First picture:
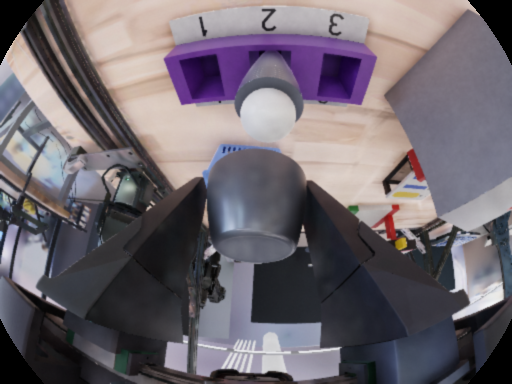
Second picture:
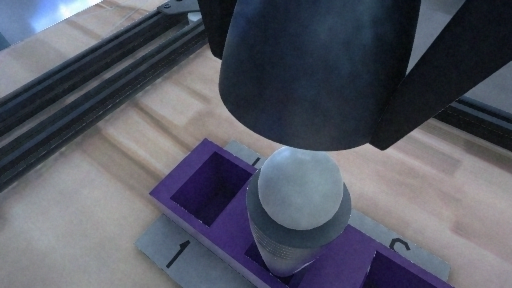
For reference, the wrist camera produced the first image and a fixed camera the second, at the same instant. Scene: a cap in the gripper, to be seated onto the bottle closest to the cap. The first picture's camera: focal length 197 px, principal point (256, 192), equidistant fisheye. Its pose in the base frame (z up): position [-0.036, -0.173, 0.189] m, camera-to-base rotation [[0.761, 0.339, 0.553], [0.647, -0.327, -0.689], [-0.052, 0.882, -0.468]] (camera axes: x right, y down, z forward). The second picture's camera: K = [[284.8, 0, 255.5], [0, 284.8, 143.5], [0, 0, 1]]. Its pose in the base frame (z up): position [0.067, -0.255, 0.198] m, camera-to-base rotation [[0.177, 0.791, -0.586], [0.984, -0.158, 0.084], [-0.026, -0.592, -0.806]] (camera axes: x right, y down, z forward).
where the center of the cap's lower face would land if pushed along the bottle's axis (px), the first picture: (260, 134)
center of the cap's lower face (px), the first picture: (257, 186)
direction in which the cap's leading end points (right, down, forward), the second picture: [-0.11, 0.69, 0.71]
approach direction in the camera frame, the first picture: [0.05, -0.88, 0.47]
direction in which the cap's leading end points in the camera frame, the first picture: [0.03, -0.78, 0.63]
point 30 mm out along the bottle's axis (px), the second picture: (316, 103)
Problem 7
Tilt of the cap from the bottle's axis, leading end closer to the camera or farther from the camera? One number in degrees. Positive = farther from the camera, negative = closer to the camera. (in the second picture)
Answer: -9
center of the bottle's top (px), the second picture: (304, 163)
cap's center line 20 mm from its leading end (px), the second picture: (324, 13)
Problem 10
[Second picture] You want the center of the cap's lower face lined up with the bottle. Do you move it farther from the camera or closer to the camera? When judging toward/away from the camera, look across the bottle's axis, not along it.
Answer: closer
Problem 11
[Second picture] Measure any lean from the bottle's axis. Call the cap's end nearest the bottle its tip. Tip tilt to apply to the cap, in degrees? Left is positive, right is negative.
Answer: -6°
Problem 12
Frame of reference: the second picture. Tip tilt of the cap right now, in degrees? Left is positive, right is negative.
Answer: +6°
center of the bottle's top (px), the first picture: (267, 134)
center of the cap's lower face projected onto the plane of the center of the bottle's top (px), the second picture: (293, 158)
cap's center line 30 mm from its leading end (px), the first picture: (254, 248)
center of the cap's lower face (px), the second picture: (303, 89)
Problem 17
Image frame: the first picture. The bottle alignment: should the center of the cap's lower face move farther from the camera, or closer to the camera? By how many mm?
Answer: closer, 0.6 mm
